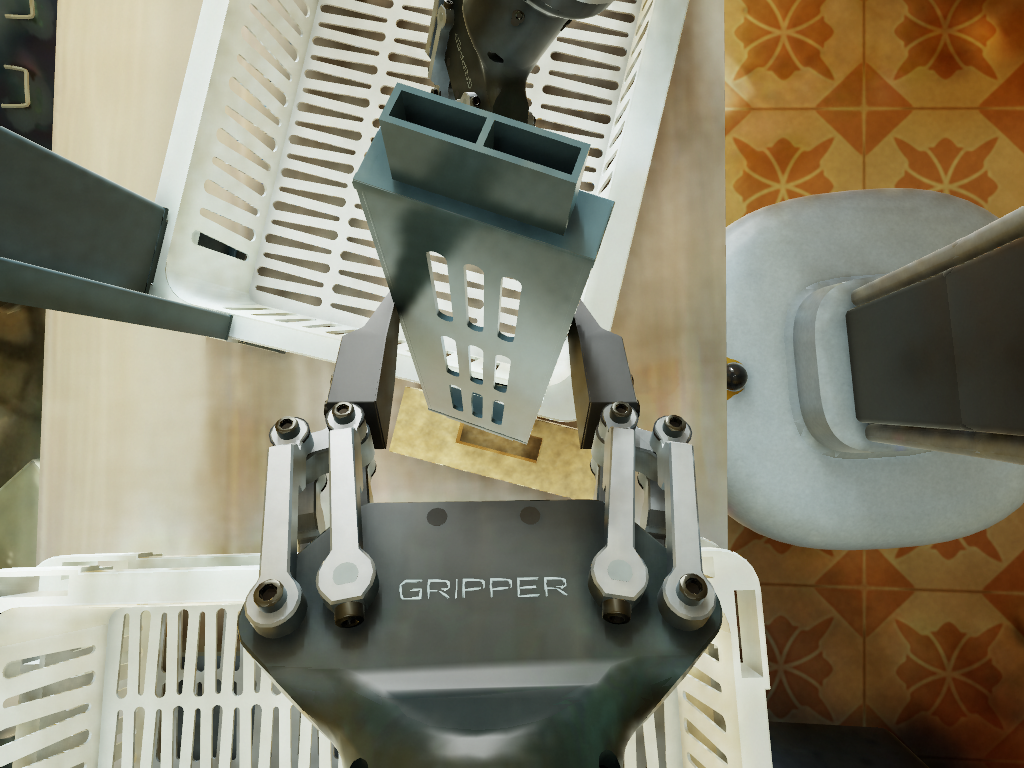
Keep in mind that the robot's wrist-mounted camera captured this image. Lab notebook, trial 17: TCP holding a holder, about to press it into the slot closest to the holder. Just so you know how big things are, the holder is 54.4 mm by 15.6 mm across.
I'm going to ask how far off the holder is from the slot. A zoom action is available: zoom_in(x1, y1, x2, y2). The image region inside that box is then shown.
zoom_in(270, 230, 630, 590)
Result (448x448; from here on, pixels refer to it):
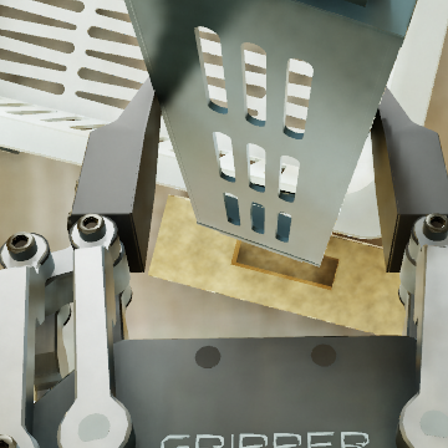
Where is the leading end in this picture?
(264, 238)
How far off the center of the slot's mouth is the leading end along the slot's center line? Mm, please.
Hard to tell when looking along the axis: probably 34 to 76 mm. A side view would settle it.
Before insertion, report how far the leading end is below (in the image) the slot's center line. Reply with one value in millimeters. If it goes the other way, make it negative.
-14
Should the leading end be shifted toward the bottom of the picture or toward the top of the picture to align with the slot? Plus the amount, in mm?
down, 14 mm
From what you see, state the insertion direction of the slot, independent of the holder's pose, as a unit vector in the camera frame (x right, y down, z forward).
[0.05, 0.04, 1.00]
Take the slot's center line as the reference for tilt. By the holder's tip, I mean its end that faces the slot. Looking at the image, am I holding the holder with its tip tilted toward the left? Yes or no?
Yes
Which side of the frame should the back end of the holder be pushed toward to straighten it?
Left
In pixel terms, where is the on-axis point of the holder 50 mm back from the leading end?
(264, 207)
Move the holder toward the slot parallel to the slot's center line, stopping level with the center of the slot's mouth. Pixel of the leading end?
(276, 235)
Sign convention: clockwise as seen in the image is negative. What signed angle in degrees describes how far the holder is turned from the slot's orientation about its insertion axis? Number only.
-5.0
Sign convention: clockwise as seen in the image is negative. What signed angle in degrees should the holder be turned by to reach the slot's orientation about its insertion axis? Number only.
5.0
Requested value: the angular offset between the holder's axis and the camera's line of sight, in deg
13.4 degrees
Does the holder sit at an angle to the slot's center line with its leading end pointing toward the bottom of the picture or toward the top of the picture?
down
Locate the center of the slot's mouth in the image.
(284, 261)
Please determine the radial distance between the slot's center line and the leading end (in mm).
15 mm
